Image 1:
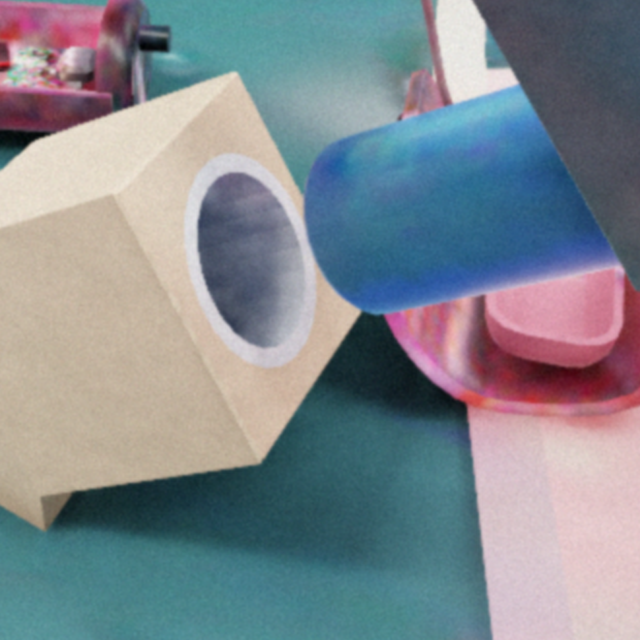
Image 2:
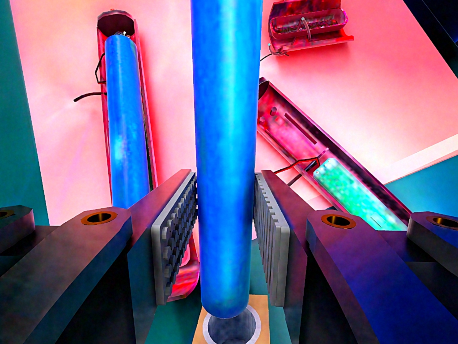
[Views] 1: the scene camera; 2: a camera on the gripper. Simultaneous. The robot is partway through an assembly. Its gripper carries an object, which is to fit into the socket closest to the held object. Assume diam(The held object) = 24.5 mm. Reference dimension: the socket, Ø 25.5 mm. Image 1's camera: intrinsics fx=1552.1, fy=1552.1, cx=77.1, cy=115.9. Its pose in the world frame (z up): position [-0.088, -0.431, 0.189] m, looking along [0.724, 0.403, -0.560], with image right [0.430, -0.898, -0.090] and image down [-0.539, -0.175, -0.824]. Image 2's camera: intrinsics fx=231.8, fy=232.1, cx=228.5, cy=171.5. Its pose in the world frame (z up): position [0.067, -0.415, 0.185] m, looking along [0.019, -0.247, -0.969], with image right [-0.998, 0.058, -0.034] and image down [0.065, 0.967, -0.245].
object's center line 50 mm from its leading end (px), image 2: (225, 213)
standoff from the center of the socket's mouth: 16 mm
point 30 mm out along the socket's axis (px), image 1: (437, 212)
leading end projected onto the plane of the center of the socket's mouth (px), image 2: (227, 323)
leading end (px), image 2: (225, 299)
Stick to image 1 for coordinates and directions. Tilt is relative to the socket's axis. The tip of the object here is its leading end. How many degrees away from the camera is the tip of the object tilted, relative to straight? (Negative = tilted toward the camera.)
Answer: 5°
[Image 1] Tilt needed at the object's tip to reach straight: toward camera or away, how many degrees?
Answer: Toward, 5°
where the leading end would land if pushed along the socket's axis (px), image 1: (261, 251)
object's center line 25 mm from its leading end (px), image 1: (509, 188)
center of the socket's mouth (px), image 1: (253, 258)
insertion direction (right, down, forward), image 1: [-0.73, 0.26, 0.63]
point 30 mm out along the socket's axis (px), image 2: (227, 276)
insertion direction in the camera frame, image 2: [0.07, 0.96, 0.27]
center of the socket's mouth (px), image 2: (231, 324)
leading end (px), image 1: (352, 228)
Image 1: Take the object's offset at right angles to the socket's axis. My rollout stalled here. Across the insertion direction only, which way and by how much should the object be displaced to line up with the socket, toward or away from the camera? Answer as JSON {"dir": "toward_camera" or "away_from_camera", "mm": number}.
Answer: {"dir": "toward_camera", "mm": 2}
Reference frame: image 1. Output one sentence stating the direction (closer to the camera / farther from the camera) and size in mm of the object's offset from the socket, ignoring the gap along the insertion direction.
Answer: The object is 2 mm farther from the camera.
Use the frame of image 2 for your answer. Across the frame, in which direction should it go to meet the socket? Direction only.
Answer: right
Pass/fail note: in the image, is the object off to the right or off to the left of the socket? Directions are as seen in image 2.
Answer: Off to the left
